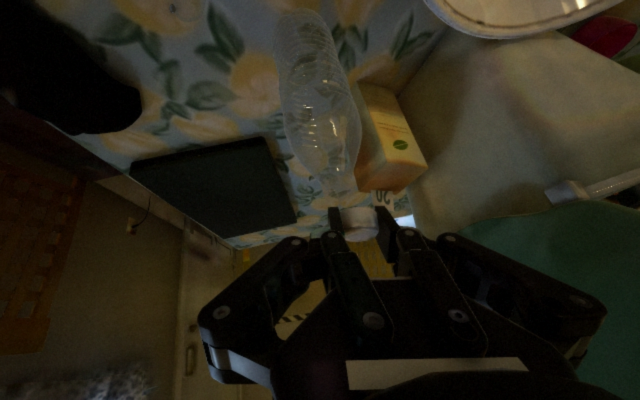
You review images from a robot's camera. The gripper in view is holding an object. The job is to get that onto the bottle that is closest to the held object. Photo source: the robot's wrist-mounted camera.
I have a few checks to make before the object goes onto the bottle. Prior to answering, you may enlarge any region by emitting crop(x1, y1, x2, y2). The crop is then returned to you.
crop(280, 170, 380, 270)
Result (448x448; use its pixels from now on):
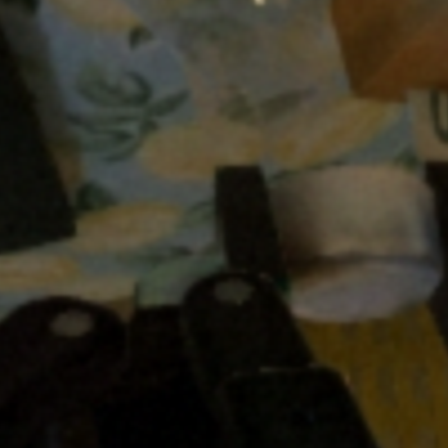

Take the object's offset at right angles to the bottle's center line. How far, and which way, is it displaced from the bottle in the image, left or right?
7.4 mm right

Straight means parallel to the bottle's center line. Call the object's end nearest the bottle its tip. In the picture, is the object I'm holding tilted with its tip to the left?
No

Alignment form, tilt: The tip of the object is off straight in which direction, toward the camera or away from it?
The tip is off straight by 4.6° away from the camera.

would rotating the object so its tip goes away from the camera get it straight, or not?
no
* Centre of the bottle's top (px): (269, 113)
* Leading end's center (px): (341, 205)
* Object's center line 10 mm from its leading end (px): (348, 265)
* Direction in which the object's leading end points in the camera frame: [-0.03, -0.87, 0.50]
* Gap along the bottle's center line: 18.3 mm
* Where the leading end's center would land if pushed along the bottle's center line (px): (313, 102)
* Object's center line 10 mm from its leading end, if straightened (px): (358, 266)
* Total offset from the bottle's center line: 7.4 mm
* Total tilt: 9.2°
